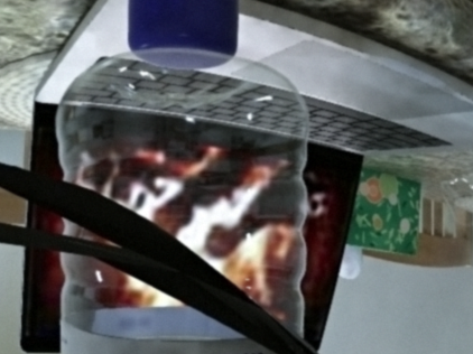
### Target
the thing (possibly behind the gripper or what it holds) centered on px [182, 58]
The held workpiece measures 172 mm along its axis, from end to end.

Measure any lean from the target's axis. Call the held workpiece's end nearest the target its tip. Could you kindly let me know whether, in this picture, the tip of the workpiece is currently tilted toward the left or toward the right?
The tip is tilted toward the left.
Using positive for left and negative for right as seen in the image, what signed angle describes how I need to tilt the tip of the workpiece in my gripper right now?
-3°
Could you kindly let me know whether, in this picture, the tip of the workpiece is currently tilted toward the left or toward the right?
The tip is tilted toward the left.
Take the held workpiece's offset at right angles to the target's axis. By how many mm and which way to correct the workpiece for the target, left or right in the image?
1 mm right
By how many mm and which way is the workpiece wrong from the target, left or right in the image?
1 mm left
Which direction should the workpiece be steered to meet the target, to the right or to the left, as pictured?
It should be steered to the right.
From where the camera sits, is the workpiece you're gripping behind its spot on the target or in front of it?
In front
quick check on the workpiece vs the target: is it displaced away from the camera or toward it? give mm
toward the camera, 9 mm
